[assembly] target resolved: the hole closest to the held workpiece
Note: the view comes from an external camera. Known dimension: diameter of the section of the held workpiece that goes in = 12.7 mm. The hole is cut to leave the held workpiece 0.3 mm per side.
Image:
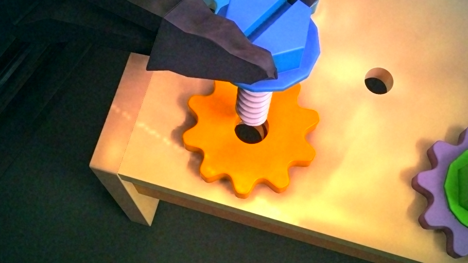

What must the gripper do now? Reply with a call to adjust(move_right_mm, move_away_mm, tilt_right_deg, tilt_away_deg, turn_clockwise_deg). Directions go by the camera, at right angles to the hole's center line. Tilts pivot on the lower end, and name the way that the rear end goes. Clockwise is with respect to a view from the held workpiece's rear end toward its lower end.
adjust(0.2, 0.0, -2, -9, 0)
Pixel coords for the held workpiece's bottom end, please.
[252, 114]
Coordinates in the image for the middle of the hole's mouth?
[251, 127]
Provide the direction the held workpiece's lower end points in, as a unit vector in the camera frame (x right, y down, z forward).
[-0.06, 0.43, 0.90]
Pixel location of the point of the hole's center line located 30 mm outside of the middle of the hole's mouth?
[254, 101]
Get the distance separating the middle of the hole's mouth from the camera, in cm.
25.9 cm
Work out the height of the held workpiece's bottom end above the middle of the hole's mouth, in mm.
16.1
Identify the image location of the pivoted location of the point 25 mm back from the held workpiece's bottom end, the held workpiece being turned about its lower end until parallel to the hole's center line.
[255, 90]
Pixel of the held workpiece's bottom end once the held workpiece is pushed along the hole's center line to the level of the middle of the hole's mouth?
[250, 127]
